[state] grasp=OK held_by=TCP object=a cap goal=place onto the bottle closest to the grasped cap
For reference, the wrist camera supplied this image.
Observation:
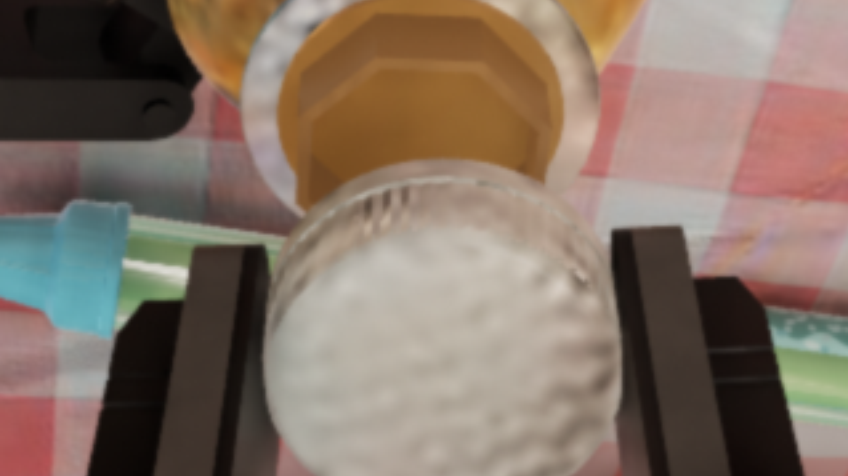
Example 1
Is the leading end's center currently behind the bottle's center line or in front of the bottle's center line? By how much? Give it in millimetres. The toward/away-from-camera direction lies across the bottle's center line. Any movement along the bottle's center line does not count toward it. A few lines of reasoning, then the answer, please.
Leading end at [442, 308], bottle at [422, 167]
Gap along the axis ≈ 24.3 mm
Pushed straight on, it lands at [436, 170]
Its miss has a component of 3.9 px away from the viewer
Scale that way ≈ 7.27 px/mm
Offset = 3.9 / 7.27 = 0.5 mm
Final answer: 0.5 mm behind
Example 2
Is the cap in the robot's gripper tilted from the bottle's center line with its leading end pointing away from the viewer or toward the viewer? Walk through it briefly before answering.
Leading end at [442, 308]
10 mm back along its center line: [443, 366]
If it were straight, that would be at [445, 373]
The difference has a component of 6.7 px toward the viewer
At about 7.65 px/mm, that's 6.7 / 7.65 = 0.9 mm
Its tail end leans asin(0.9 / 10) = 5° that way, so its leading end points away from the viewer
Final answer: away
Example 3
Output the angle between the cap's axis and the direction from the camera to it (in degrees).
35
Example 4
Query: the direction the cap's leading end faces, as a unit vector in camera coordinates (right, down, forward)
[-0.01, -0.56, 0.83]
